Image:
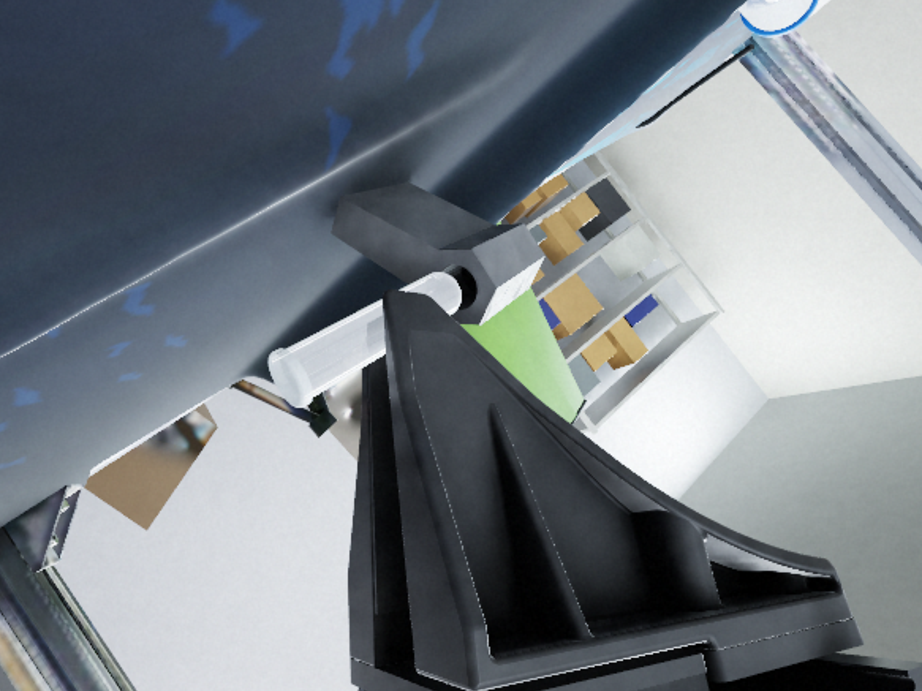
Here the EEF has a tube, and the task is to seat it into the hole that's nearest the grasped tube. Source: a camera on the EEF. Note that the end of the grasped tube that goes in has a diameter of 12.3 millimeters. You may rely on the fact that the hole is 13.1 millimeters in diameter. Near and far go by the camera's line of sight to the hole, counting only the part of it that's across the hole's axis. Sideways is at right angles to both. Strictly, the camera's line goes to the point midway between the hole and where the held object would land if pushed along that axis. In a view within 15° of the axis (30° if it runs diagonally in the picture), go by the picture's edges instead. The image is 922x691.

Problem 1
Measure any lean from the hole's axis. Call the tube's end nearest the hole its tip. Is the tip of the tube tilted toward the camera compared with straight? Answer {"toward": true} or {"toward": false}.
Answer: {"toward": true}
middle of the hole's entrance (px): (455, 287)
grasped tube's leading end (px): (453, 287)
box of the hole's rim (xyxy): [434, 264, 477, 310]
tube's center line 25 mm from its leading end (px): (384, 325)
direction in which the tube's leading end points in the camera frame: [0.72, -0.41, 0.56]
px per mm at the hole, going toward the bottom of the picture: 3.6
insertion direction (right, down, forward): [0.52, -0.30, 0.80]
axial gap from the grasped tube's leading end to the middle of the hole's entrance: 1.3 mm
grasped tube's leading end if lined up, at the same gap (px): (453, 288)
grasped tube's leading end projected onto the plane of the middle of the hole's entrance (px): (455, 285)
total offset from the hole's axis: 0.5 mm
